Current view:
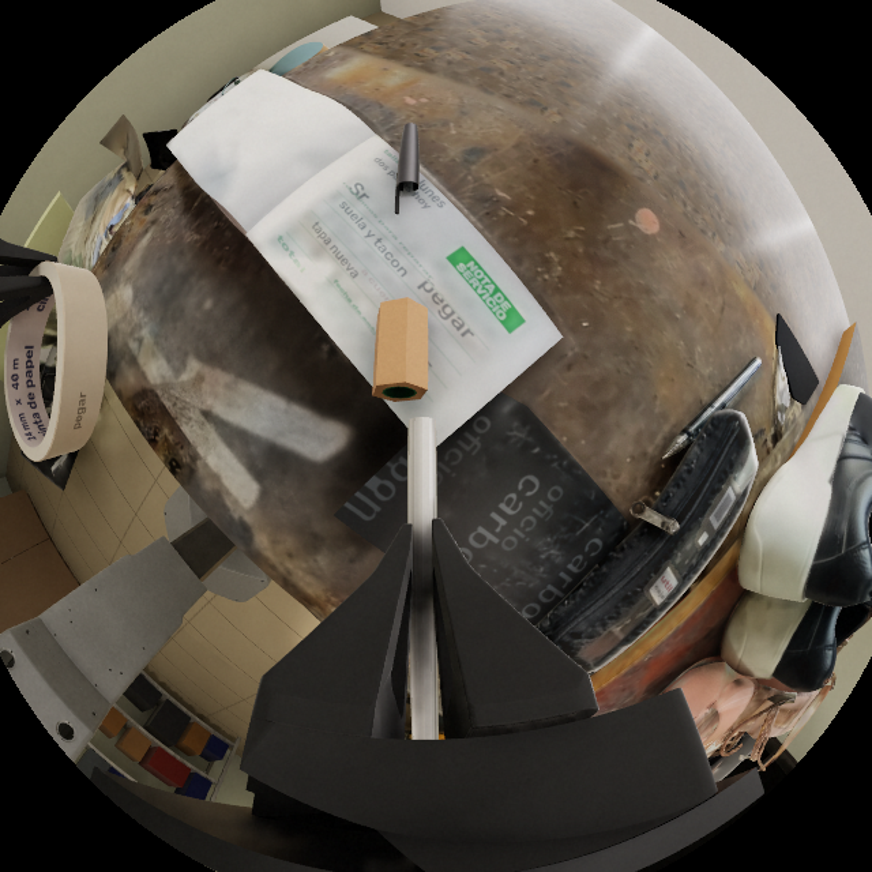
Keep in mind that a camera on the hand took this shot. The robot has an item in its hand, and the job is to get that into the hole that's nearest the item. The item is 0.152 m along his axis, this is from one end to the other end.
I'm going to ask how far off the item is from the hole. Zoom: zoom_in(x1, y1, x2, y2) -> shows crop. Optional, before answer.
zoom_in(340, 370, 500, 530)
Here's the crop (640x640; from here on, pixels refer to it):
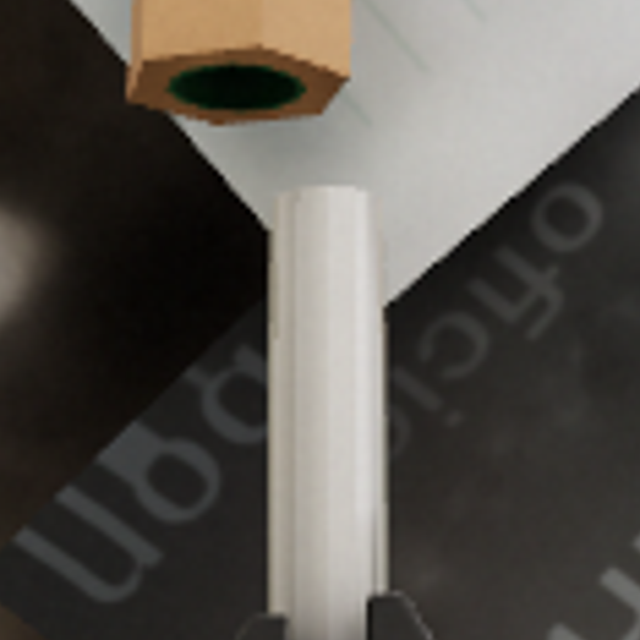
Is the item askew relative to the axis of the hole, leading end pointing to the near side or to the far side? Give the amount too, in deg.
0 deg
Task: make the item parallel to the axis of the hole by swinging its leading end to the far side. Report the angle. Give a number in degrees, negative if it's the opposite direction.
0
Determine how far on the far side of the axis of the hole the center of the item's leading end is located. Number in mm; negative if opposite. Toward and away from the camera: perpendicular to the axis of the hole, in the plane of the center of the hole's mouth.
1.9
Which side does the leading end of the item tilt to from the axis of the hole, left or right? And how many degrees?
0 deg
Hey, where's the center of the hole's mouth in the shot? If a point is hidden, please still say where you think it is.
[236, 88]
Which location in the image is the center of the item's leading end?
[327, 202]
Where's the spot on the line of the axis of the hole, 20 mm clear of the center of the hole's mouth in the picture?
[233, 303]
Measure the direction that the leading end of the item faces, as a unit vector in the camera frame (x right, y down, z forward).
[-0.01, -0.97, 0.24]
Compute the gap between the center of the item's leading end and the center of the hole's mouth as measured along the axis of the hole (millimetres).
10.2
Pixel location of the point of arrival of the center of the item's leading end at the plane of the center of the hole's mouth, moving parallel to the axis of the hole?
[327, 96]
